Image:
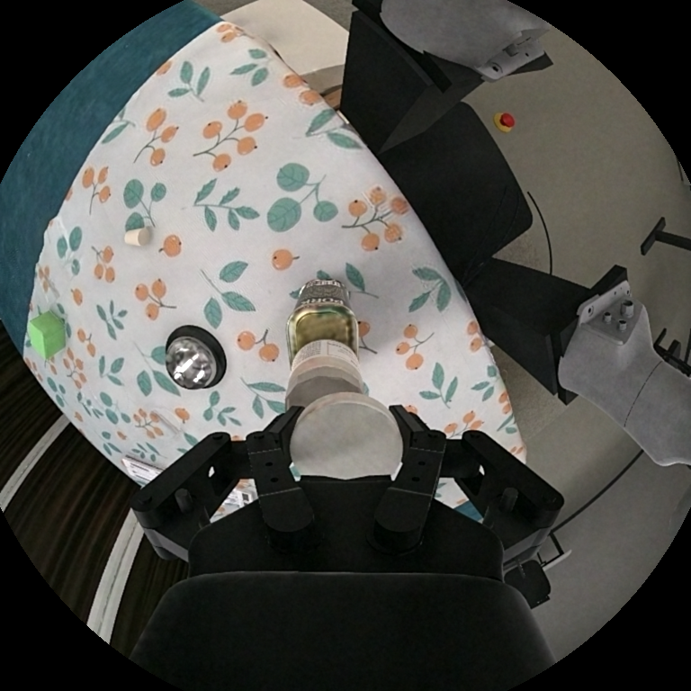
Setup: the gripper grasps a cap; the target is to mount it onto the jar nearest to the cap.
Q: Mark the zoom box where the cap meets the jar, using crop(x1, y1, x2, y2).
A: crop(230, 290, 430, 490)
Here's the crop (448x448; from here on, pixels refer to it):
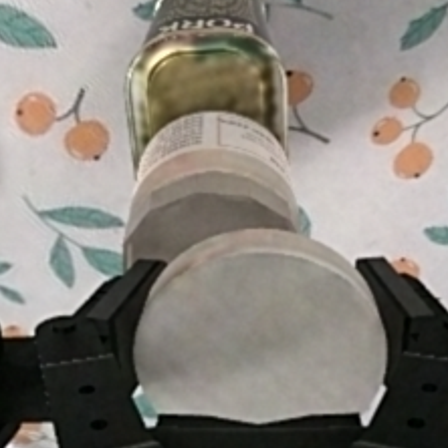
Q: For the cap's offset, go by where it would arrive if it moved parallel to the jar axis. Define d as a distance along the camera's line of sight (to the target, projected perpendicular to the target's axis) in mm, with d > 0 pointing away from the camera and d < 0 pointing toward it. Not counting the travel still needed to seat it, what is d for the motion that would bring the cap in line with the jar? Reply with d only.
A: -3.0
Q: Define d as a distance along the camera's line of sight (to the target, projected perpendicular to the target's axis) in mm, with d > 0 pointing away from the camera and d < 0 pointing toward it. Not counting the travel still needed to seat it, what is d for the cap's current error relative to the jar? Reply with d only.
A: 3.0
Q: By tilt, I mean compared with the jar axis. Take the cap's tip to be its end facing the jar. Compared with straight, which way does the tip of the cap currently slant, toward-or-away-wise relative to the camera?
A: Away from the camera
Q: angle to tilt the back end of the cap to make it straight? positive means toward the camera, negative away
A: -15°
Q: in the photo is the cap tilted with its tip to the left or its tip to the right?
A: right
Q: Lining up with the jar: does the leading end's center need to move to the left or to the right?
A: left
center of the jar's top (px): [214, 272]
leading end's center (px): [260, 337]
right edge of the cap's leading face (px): [379, 332]
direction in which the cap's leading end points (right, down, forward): [0.01, -0.17, 0.99]
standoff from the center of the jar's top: 21.7 mm
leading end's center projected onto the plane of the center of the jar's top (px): [255, 278]
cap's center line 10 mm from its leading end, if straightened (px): [263, 369]
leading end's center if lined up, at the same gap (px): [214, 331]
